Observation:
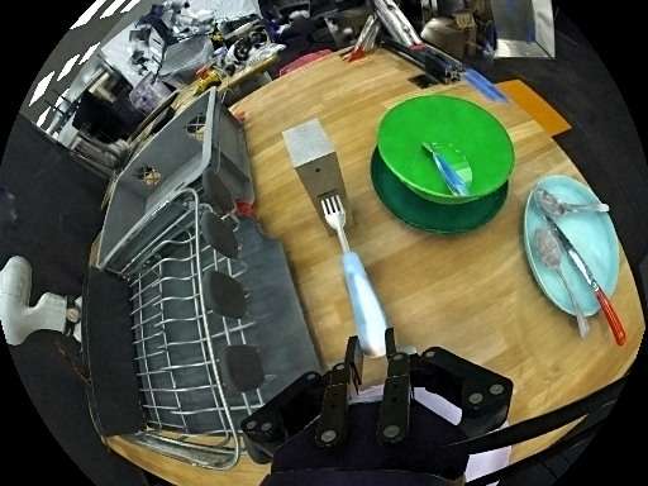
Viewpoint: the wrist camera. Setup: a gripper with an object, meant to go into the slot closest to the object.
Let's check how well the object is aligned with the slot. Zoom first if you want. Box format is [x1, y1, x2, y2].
[280, 150, 410, 280]
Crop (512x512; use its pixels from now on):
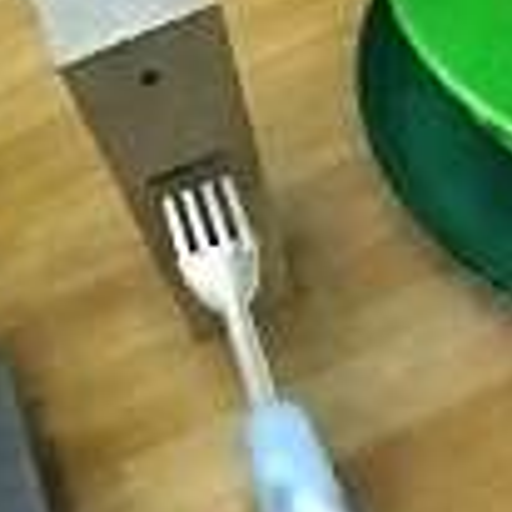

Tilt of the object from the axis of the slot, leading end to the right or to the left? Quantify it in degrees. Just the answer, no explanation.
Right, 4°

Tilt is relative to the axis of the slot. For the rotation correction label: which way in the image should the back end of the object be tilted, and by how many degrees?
Right, 4°

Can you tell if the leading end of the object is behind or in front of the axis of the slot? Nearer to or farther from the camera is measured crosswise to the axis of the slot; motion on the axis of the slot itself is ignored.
Behind

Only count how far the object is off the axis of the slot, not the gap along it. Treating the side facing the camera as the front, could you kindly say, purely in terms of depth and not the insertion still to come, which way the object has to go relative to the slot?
Toward the front

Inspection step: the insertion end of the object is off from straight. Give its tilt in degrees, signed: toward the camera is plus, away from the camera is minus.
5°

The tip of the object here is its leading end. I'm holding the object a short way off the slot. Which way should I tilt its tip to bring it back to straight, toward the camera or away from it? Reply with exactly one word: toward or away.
away

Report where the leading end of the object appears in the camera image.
(195, 187)

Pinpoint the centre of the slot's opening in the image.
(185, 169)

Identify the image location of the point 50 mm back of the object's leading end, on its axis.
(260, 383)

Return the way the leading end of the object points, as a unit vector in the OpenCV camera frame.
[-0.26, -0.90, 0.34]

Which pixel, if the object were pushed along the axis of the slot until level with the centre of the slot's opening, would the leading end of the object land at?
(191, 176)
